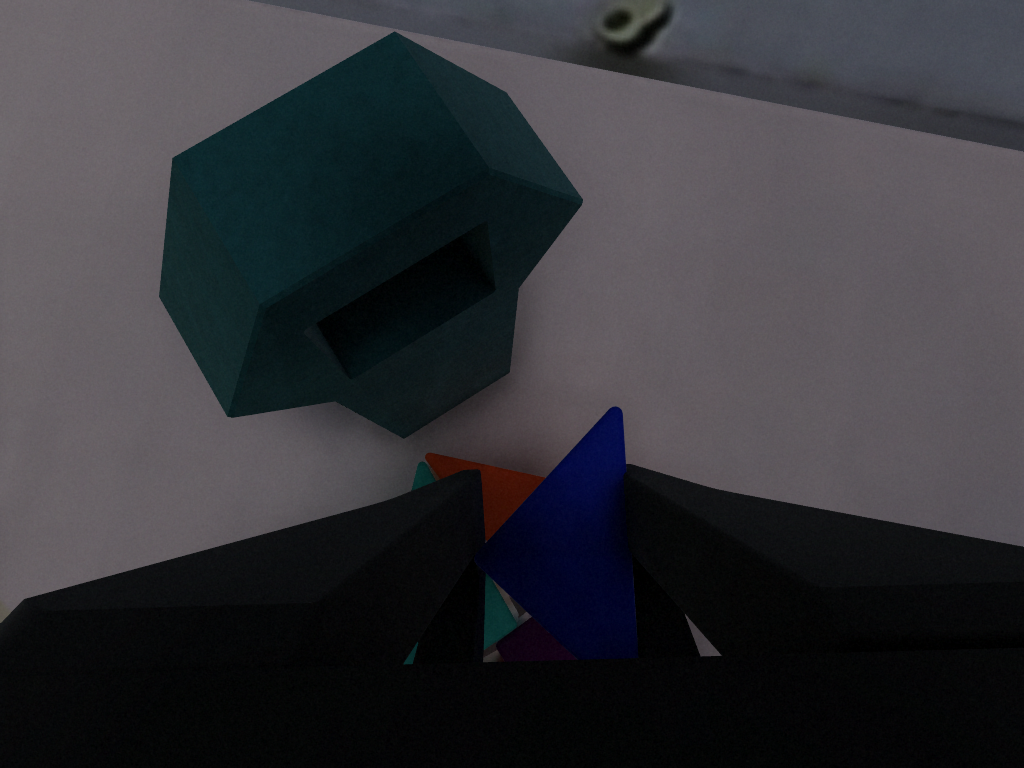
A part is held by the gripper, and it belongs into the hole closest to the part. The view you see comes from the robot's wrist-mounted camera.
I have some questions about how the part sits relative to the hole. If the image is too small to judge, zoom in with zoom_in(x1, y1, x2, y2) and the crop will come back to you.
zoom_in(190, 0, 810, 620)
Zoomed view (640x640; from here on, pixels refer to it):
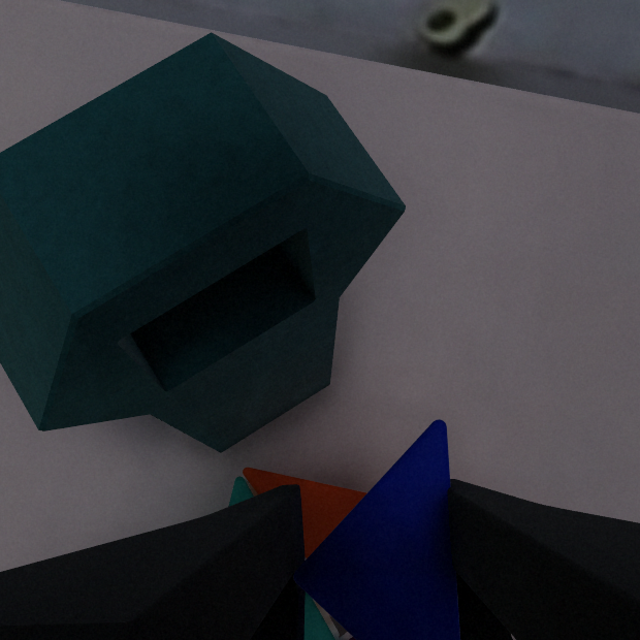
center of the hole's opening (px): [228, 318]
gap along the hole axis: 33.6 mm
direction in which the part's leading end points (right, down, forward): [-0.73, -0.66, 0.19]
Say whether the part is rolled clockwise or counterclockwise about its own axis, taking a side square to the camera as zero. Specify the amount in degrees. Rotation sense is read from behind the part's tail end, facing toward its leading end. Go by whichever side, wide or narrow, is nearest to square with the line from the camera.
4 degrees clockwise
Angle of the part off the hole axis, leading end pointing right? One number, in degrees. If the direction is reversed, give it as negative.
-14
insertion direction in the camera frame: [-0.54, -0.82, 0.19]
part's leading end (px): [365, 506]
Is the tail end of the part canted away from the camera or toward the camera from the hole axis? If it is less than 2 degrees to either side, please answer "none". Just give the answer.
none
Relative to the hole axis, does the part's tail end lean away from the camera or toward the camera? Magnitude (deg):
1 degree toward
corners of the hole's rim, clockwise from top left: [115, 342], [306, 226], [315, 300], [166, 392]
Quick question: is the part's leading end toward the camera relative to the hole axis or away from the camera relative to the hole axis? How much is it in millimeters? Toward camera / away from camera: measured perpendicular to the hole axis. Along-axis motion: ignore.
1.9 mm away
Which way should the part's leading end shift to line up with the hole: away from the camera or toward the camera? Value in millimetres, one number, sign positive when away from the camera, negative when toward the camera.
-1.9
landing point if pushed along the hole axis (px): [242, 315]
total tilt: 15 degrees
